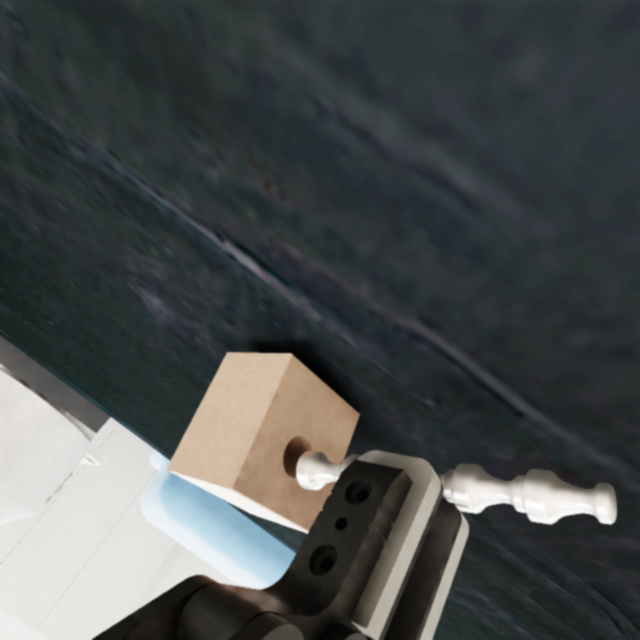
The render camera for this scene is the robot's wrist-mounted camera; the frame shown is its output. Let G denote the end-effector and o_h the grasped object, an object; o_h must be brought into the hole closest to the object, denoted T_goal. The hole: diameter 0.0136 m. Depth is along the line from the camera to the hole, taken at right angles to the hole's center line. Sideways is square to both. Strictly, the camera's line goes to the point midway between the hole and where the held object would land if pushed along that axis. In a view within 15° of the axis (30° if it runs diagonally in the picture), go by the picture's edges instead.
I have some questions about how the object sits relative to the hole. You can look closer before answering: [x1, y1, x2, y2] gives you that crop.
[230, 400, 380, 550]
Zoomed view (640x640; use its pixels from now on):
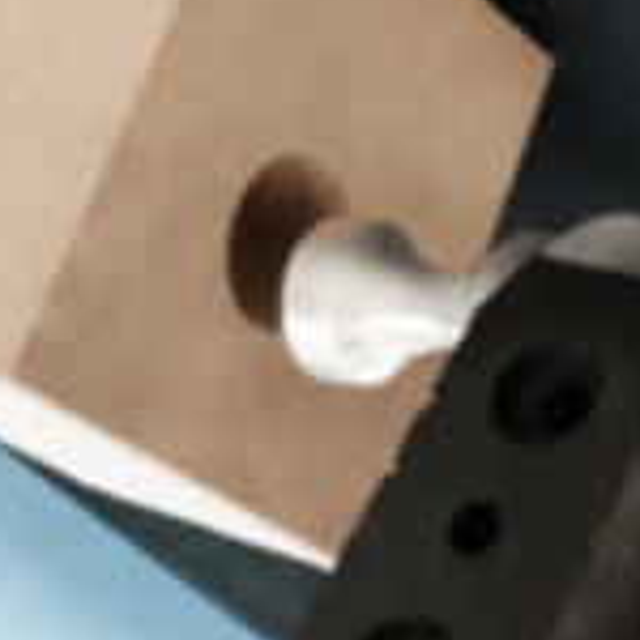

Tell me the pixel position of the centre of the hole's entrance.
(290, 242)

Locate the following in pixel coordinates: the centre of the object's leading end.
(331, 297)

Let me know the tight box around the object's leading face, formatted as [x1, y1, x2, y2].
[278, 217, 380, 378]

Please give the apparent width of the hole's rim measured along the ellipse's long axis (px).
182 px

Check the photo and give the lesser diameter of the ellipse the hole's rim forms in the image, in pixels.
120 px

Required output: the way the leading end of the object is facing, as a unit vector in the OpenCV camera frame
[-0.77, 0.10, 0.63]

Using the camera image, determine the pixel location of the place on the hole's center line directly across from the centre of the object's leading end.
(414, 268)

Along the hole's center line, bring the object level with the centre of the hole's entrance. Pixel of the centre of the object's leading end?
(206, 268)

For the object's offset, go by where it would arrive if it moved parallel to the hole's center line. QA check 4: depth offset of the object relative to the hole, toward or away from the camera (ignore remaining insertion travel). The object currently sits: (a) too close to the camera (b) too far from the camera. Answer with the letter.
a

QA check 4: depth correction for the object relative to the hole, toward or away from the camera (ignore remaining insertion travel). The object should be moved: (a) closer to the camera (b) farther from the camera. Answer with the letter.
b

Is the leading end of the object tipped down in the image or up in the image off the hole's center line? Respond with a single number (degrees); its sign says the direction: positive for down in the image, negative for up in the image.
+5
